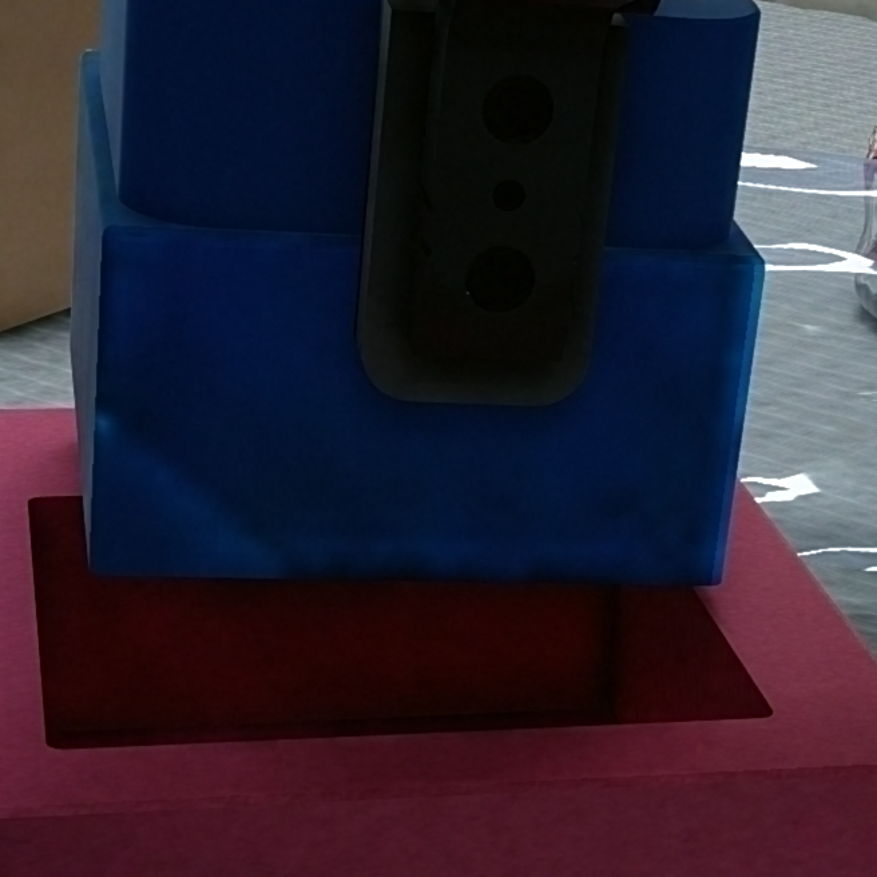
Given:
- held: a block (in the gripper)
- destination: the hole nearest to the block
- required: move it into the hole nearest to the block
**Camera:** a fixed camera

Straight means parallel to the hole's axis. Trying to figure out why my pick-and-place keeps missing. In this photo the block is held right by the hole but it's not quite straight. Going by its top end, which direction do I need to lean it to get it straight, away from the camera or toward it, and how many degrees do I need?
Away from the camera, 4°

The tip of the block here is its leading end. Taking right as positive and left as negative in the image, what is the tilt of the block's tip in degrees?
-3°

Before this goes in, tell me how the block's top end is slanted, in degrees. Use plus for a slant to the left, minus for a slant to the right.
-3°

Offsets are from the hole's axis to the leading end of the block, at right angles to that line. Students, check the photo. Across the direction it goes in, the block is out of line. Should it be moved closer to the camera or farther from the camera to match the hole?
Closer
